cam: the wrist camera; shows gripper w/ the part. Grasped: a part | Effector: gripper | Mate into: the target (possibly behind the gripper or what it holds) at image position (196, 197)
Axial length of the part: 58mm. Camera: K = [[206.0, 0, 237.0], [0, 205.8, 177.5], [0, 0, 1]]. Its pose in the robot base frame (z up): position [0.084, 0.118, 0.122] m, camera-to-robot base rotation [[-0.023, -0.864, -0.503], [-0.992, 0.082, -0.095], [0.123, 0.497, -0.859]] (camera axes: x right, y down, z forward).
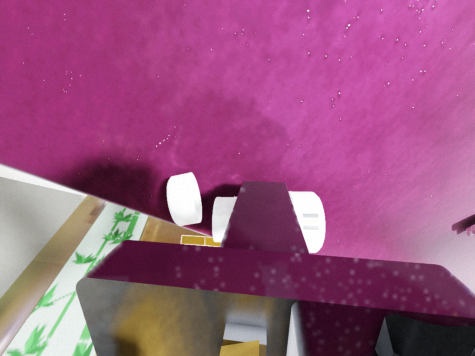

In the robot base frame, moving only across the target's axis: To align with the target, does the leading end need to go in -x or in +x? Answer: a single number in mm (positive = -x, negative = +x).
-9.7
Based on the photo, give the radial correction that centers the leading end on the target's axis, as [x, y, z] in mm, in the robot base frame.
[9.7, 1.2, -11.9]
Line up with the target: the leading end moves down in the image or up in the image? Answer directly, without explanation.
up
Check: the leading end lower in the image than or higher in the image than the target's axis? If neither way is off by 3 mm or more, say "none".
lower
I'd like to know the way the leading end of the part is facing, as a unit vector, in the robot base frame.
[0.01, 0.98, -0.17]
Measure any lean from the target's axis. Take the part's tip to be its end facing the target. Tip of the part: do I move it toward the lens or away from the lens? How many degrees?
Toward the lens, 3.6°
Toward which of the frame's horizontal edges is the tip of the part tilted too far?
Toward the top edge
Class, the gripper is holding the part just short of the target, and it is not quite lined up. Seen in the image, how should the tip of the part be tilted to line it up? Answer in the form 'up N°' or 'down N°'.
down 12.0°
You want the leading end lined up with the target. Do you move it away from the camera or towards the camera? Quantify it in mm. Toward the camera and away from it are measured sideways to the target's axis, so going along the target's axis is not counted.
Hard to tell from this view: probably between 9.0 mm towards and 5.0 mm away. I'd look again from closer, or from another side.
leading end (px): [215, 219]
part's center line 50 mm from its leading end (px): [302, 221]
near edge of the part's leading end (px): [211, 221]
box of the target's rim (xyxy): [191, 175, 201, 218]
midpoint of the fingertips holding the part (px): [262, 219]
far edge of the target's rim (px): [200, 197]
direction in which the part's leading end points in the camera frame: [-1.00, -0.01, 0.05]
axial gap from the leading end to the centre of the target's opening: 9.3 mm
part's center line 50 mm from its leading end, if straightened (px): [298, 202]
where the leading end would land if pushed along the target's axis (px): [200, 222]
